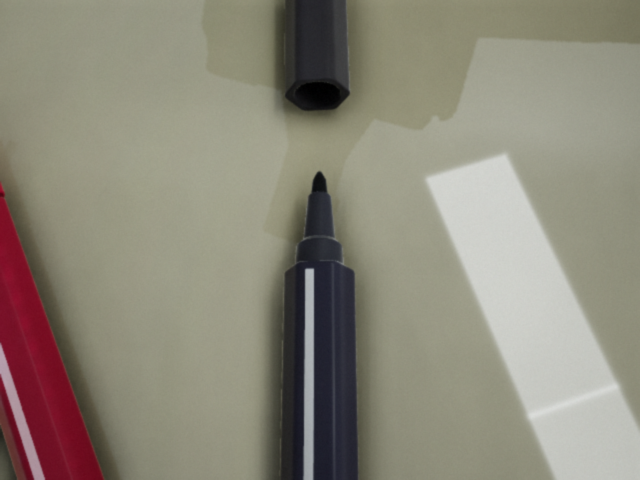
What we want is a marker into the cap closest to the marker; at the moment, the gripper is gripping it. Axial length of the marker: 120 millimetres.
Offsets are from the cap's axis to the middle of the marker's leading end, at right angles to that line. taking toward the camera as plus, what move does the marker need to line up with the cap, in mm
-2.4 mm
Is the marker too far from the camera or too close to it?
Too close to the camera, by 2.4 mm.
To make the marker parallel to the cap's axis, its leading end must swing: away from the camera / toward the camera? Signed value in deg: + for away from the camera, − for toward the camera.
0
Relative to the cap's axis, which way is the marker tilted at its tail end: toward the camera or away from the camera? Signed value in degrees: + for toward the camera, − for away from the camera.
0
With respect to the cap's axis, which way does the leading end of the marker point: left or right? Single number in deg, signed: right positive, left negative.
+1
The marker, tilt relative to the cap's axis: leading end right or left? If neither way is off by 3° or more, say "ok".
ok
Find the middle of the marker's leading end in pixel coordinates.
(319, 171)
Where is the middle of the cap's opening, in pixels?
(317, 95)
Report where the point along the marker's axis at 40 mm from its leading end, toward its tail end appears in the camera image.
(319, 416)
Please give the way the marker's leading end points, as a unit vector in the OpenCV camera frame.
[0.00, -0.92, 0.38]
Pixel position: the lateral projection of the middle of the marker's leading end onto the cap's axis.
(319, 177)
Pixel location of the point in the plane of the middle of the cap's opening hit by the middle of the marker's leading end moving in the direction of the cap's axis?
(317, 87)
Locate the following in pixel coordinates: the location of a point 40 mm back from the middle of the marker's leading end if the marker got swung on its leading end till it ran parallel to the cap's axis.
(324, 417)
